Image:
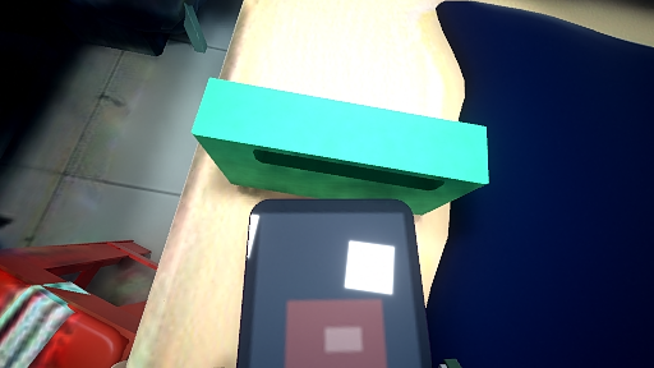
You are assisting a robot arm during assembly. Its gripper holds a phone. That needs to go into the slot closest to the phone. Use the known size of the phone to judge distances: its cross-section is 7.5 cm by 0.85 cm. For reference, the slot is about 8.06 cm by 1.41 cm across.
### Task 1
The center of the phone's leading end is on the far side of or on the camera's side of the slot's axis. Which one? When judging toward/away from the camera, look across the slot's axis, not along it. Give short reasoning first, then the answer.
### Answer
Leading end at (332, 199), slot at (348, 171)
Gap along the axis ≈ 9.1 mm
Pushed straight in, it lands at (334, 181)
Its miss has a component of 12.1 px away from the camera
Scale that way ≈ 0.76 px/mm
Offset = 12.1 / 0.76 = 15.9 mm
Answer: Far side

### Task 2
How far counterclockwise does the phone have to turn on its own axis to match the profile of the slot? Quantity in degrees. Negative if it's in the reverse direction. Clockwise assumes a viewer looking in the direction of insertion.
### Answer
-3

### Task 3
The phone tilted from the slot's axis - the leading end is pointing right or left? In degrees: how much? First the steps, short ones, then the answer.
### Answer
Leading end at (332, 199)
50 mm back along its center line: (334, 317)
If it were straight, that would be at (315, 315)
The difference has a component of 19.3 px right
At about 2.44 px/mm, that's 19.3 / 2.44 = 7.9 mm
Its rear end leans asin(7.9 / 50) = 9° that way, so its leading end points left
Answer: 9° left

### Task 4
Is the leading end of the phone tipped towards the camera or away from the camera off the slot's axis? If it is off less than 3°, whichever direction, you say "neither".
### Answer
neither
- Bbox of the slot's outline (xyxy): [251, 148, 447, 191]
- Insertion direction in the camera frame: [0.14, -0.94, 0.32]
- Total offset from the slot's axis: 16.7 mm
